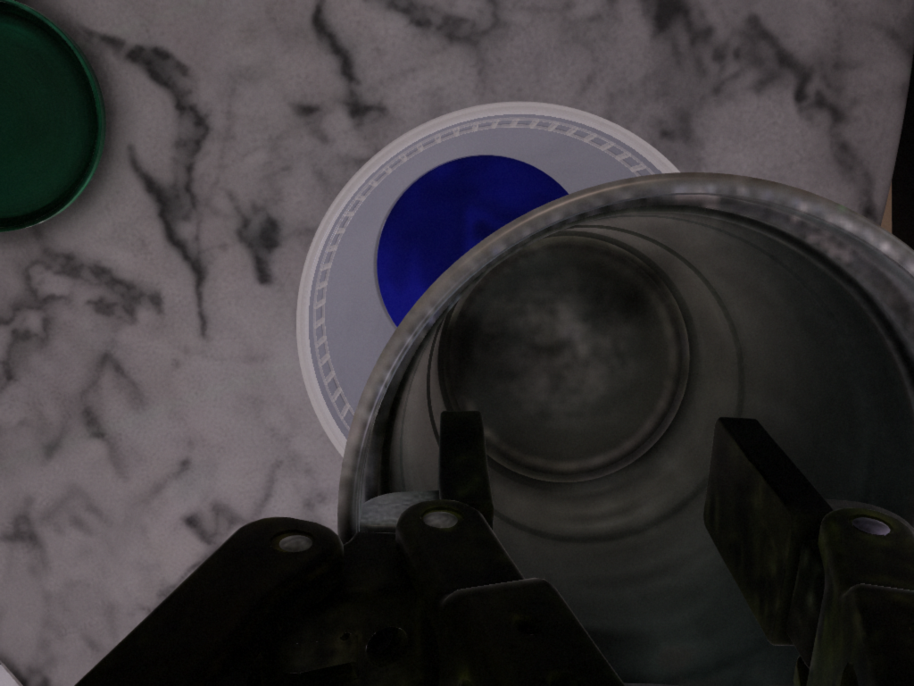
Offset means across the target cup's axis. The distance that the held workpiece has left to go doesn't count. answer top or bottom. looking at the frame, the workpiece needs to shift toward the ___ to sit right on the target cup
top

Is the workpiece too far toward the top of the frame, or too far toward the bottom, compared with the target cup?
Too far toward the bottom

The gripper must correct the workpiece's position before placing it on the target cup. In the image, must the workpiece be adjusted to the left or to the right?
To the left

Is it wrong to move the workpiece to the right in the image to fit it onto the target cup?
Yes
